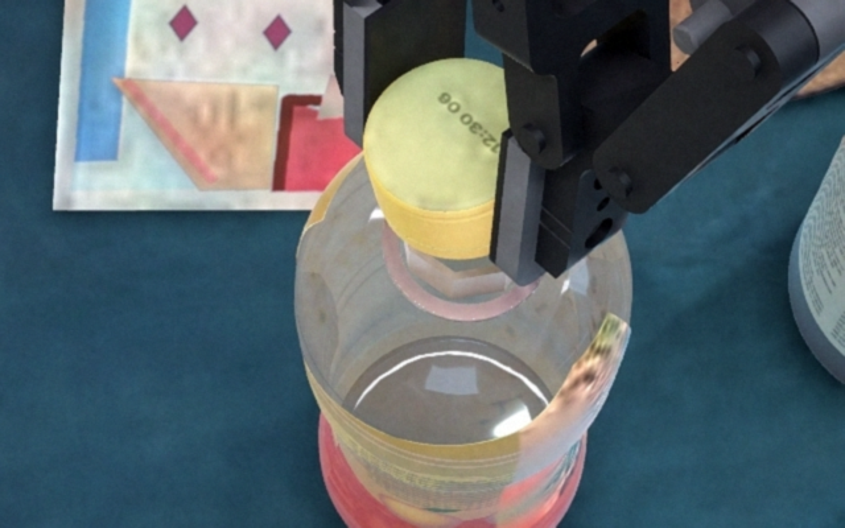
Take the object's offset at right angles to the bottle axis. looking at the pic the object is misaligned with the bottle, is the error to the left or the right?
to the left
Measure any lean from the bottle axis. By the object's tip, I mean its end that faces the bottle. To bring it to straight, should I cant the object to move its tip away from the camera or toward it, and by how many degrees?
Tip away from the camera, 10°
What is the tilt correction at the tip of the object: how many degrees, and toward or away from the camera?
10° away from the camera
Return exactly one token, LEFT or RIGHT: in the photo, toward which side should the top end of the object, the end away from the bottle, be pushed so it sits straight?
RIGHT
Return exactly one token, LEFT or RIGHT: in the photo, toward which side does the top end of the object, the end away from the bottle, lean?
LEFT
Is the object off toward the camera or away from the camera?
toward the camera
